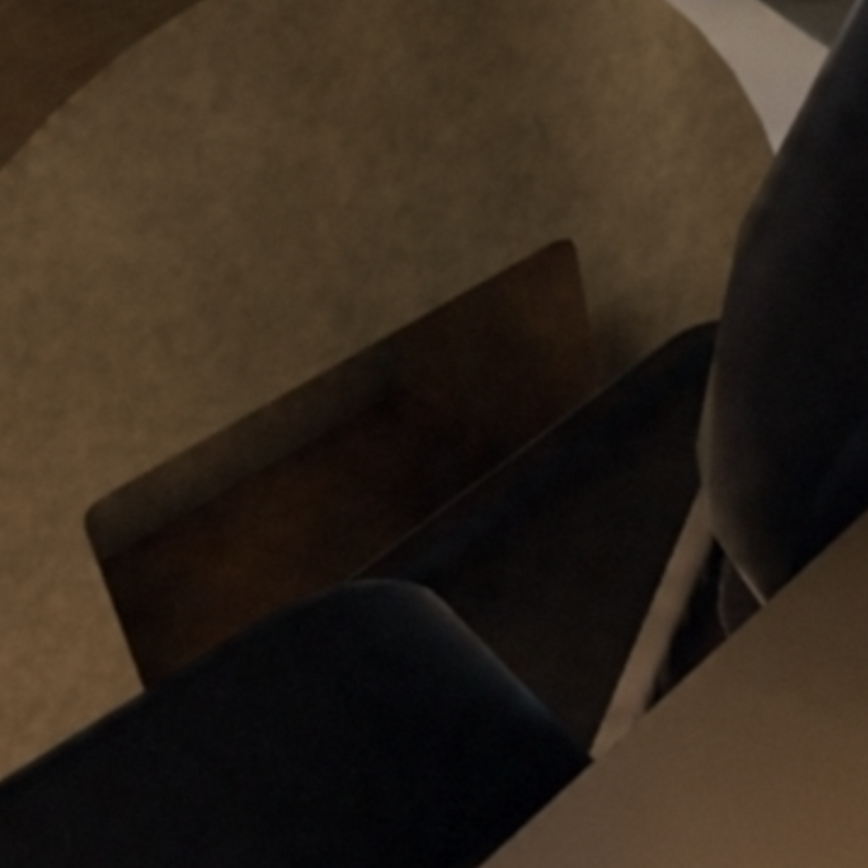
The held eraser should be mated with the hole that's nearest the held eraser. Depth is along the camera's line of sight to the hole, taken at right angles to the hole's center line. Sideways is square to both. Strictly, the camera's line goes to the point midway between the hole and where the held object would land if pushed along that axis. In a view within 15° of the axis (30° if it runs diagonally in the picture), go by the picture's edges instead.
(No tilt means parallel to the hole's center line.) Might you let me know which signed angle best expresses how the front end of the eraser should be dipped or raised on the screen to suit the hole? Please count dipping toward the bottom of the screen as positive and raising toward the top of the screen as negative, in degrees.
-2°
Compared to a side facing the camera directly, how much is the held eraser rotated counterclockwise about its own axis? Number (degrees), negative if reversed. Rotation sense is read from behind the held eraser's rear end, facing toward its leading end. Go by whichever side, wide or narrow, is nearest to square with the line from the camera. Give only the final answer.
-28
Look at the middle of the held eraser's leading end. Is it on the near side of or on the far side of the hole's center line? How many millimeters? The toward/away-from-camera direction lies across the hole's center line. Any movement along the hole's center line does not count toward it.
far side, 13.4 mm
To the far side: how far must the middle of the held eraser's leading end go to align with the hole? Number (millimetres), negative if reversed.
-13.4
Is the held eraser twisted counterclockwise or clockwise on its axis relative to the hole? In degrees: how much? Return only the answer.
counterclockwise, 8°
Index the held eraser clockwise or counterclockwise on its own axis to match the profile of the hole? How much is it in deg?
clockwise, 8°
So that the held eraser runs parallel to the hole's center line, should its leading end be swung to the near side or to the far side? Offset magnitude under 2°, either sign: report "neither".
near side
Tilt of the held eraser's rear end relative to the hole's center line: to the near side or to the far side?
near side
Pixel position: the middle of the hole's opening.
[375, 515]
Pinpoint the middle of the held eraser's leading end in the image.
[557, 569]
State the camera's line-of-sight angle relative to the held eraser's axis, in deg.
44°
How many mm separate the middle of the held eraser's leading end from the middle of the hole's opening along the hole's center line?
10.7 mm
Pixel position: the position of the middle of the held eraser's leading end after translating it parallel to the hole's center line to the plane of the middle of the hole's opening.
[487, 523]
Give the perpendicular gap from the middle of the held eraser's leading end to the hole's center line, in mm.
14.5 mm
